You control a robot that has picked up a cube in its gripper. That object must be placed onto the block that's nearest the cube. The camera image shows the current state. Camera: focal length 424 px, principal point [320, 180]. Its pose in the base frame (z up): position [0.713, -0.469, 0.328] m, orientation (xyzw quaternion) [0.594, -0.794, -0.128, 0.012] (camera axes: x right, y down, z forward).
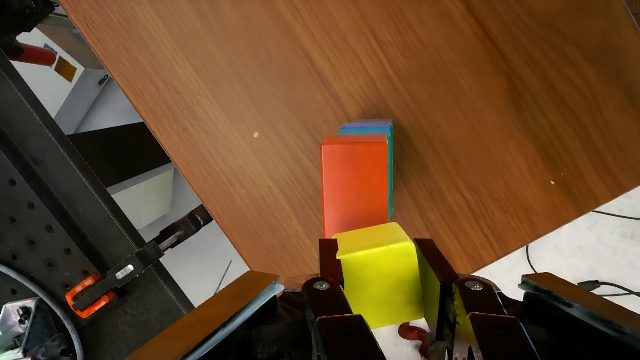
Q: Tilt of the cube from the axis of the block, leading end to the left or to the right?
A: left
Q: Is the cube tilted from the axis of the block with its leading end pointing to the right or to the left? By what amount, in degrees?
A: left, 9 deg
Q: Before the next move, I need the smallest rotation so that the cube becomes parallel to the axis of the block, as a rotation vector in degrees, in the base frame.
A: [-10, -2, 0]
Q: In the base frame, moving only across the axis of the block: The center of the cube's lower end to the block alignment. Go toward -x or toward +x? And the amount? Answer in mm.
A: +x, 19 mm
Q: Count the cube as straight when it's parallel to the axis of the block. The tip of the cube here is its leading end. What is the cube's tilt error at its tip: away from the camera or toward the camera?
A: The tip is off by 6° away from the camera.
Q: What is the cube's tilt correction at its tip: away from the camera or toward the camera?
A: The tip needs 6° toward the camera.
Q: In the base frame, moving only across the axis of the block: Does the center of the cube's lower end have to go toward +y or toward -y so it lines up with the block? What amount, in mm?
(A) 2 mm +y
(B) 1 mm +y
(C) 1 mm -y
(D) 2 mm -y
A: A
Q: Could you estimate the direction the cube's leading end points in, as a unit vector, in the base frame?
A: [-0.03, 0.18, -0.98]
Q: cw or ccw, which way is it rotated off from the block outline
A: ccw
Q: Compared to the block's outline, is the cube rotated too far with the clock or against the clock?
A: against
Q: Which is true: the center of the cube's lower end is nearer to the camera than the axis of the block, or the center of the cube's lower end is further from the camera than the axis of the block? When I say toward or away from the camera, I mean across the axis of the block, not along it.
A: further
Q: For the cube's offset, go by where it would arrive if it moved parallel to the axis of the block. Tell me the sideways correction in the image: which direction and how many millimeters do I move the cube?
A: Left, 9 mm
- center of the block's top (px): [354, 209]
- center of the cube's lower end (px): [369, 260]
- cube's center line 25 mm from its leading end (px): [379, 283]
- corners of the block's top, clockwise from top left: [319, 142], [388, 141], [388, 273], [324, 272]
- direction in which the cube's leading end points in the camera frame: [-0.02, -0.14, 0.99]
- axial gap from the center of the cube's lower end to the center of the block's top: 14 mm
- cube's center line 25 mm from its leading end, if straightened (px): [368, 288]
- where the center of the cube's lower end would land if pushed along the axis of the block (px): [370, 247]
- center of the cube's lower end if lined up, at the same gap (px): [352, 219]
